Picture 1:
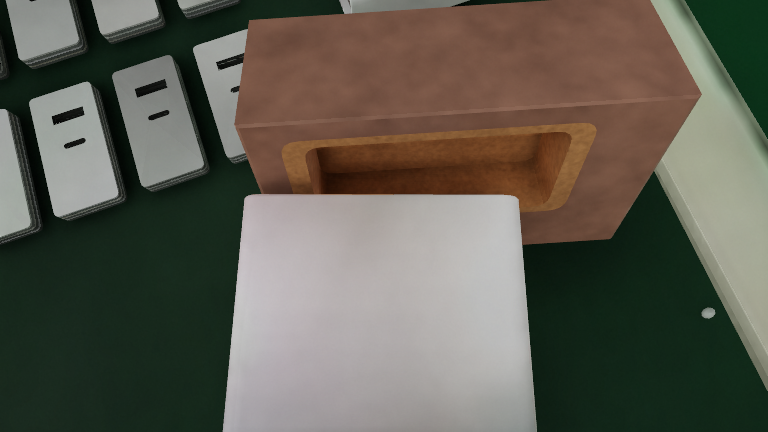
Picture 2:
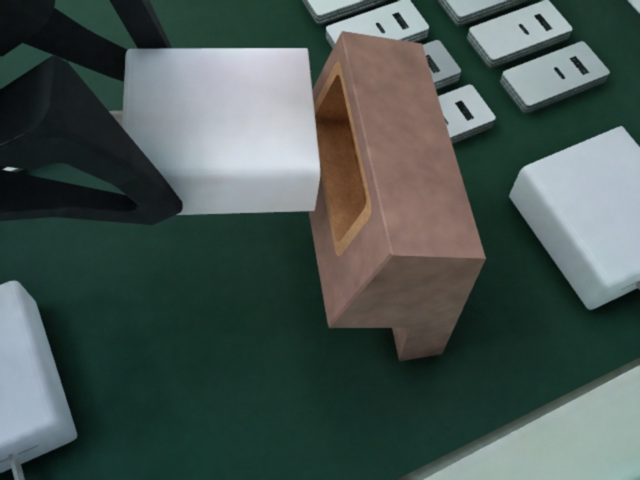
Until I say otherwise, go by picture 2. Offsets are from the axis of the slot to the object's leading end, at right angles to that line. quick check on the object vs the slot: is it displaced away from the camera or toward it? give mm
away from the camera, 8.8 mm
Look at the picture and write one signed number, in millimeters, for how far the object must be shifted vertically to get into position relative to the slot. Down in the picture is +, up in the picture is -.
+8.8 mm
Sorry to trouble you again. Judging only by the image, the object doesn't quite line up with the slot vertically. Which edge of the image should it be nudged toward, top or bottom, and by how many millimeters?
Bottom, 8.8 mm
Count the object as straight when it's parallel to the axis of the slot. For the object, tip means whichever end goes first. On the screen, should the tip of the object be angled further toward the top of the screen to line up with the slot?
No
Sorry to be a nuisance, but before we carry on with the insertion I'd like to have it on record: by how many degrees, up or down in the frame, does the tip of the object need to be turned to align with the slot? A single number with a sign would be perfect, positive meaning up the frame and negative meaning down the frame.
-6°
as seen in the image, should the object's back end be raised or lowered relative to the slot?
it should be raised.
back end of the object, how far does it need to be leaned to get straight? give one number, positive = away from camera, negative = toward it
-14°
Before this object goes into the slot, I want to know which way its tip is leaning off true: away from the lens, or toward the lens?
Toward the lens
